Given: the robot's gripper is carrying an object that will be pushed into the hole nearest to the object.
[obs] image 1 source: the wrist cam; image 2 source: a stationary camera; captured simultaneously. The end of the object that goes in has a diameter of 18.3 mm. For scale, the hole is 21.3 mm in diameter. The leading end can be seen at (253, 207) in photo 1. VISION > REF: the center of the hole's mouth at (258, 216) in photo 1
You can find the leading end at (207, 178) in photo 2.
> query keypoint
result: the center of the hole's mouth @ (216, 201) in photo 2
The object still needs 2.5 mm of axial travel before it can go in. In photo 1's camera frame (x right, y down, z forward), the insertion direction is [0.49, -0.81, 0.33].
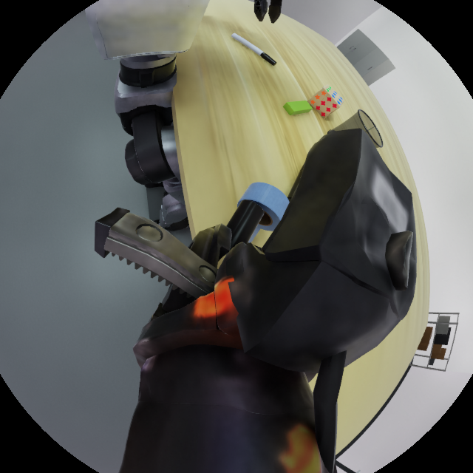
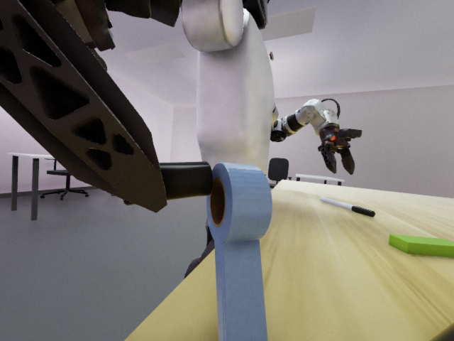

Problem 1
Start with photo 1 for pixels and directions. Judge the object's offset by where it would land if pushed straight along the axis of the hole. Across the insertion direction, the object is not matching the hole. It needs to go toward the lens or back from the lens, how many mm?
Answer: Back from the lens, 13 mm.
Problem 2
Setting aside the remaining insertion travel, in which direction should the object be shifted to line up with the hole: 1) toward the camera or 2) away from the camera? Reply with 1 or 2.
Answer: 2
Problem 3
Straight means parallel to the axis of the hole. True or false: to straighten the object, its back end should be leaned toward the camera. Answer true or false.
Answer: true
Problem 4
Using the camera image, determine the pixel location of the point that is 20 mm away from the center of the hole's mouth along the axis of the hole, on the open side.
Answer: (246, 237)
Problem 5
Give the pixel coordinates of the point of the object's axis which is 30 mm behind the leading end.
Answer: (231, 243)
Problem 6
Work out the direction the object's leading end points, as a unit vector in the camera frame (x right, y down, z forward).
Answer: [0.49, -0.84, 0.21]
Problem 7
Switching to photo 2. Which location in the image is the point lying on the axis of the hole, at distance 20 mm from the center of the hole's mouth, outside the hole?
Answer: (173, 201)
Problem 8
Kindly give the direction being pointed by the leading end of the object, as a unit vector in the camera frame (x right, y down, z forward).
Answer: [0.91, -0.05, 0.41]
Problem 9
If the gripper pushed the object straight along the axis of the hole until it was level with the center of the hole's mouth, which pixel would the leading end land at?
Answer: (212, 178)
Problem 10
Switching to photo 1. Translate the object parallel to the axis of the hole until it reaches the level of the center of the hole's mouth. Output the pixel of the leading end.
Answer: (254, 204)
